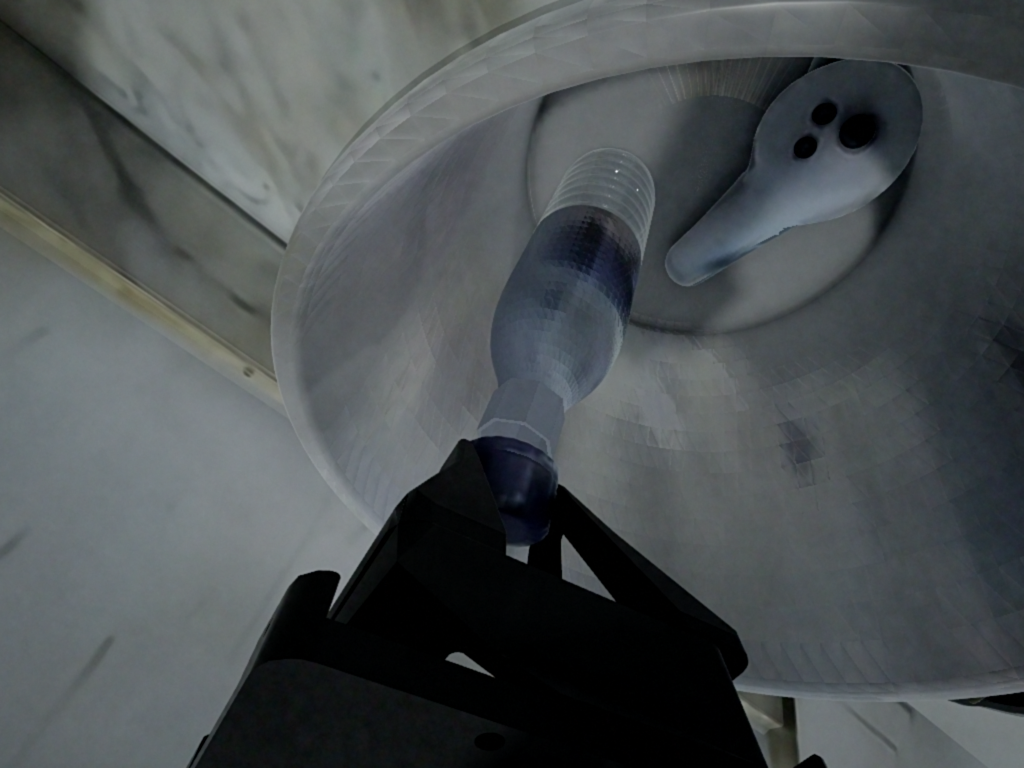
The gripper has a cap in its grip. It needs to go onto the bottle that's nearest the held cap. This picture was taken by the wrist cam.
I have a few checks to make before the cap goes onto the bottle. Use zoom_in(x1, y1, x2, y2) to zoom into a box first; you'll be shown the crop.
zoom_in(430, 350, 630, 550)
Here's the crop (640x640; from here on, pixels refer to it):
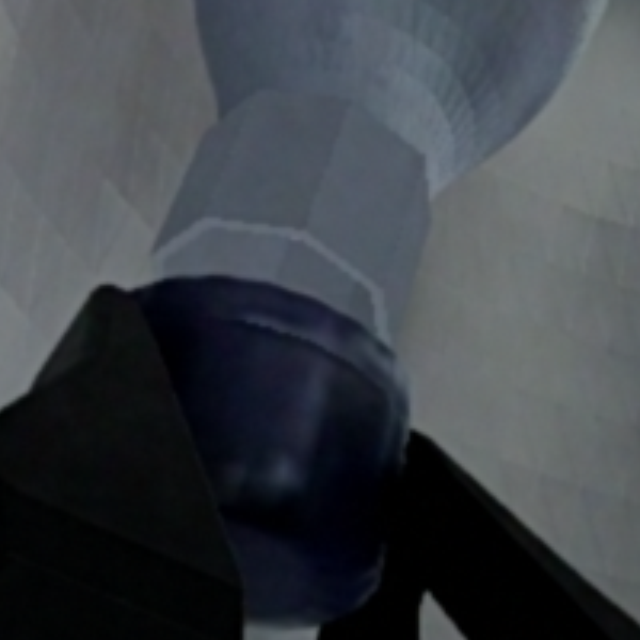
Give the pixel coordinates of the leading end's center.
[256, 356]
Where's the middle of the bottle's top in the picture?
[270, 305]
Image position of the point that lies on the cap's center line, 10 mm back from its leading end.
[235, 438]
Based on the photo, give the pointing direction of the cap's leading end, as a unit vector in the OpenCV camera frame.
[0.22, -0.75, 0.62]
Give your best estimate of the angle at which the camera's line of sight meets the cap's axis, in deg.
60
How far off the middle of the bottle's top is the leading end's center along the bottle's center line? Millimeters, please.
10.9 mm
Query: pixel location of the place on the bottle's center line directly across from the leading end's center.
[242, 381]
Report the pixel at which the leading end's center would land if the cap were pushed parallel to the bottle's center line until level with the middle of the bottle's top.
[284, 279]
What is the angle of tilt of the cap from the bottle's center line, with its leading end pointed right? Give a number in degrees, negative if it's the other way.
-5
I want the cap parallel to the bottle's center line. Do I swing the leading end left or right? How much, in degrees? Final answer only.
5° right
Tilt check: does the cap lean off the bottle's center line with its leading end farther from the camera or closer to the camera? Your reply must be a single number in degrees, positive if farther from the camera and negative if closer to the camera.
-4
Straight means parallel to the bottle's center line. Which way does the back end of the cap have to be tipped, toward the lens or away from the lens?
Toward the lens
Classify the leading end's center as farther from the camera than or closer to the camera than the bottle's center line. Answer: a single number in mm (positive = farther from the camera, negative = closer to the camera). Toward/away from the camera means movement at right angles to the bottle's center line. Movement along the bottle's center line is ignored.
-5.5
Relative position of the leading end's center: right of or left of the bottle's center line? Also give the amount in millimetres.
0.5 mm right
